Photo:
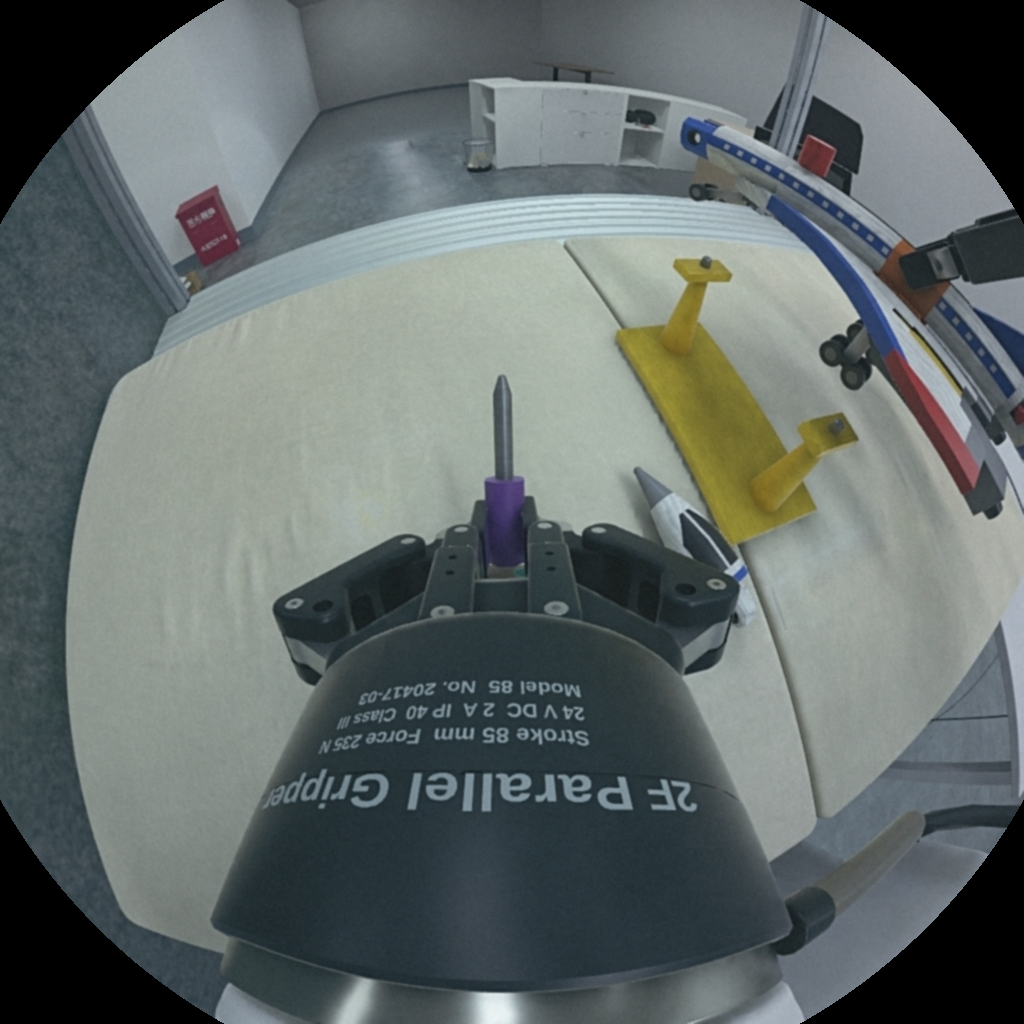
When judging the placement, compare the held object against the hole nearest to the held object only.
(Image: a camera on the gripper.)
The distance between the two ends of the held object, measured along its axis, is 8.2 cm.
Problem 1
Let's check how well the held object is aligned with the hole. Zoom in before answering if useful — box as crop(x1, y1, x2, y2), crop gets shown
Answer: crop(450, 430, 620, 600)
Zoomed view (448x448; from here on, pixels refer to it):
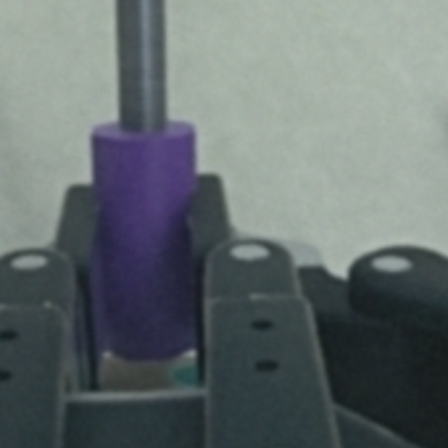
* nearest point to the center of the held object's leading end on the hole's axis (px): (226, 342)
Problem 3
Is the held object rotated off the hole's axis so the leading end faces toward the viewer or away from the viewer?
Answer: away
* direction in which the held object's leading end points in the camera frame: [0.02, 0.96, 0.27]
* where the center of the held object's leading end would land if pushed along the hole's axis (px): (149, 375)
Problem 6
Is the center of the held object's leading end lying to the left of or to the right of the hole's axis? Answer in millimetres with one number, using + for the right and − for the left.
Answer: -13.4
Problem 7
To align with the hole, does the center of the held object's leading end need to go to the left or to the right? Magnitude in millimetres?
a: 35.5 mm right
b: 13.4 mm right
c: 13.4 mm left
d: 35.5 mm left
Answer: b
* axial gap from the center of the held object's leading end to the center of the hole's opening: 5.9 mm
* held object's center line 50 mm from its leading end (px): (141, 54)
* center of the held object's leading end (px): (149, 342)
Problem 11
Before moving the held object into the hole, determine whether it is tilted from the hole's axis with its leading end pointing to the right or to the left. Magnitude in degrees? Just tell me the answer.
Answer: right, 1 degree
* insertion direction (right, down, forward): [0.00, 0.99, 0.11]
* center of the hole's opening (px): (225, 375)
